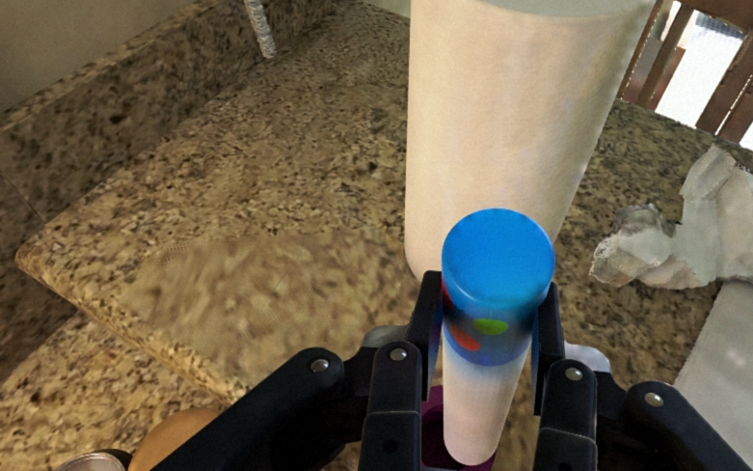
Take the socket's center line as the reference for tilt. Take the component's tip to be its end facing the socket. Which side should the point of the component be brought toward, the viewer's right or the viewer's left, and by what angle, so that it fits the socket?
The viewer's left, 6°

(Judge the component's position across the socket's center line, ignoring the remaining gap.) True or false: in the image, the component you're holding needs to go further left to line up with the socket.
True

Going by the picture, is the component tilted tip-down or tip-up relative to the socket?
tip-up
